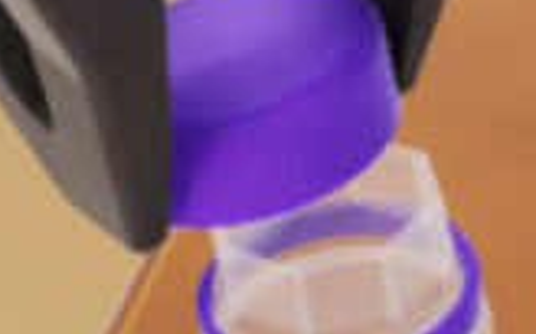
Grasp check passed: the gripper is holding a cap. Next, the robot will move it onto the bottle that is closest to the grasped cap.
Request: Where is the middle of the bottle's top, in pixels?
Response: (322, 201)
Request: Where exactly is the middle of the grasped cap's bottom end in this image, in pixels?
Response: (255, 142)
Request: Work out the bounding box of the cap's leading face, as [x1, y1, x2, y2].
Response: [114, 63, 401, 229]
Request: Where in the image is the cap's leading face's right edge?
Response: (399, 103)
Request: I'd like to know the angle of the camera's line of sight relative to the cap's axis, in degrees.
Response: 60
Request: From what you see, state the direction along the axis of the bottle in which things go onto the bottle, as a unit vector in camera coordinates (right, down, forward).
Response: [0.19, 0.77, 0.61]
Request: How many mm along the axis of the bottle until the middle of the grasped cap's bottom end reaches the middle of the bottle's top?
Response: 5.2 mm
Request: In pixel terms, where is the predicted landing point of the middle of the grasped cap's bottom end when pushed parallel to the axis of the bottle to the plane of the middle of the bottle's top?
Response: (263, 185)
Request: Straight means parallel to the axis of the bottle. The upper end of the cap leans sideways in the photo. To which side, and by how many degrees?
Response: Left, 5°
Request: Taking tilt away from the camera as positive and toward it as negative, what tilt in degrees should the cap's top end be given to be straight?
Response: -3°
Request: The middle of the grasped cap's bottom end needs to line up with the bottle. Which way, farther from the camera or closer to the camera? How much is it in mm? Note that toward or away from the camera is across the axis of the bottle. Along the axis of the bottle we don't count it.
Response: 4.7 mm closer
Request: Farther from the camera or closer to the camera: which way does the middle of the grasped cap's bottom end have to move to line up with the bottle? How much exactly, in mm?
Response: 4.7 mm closer
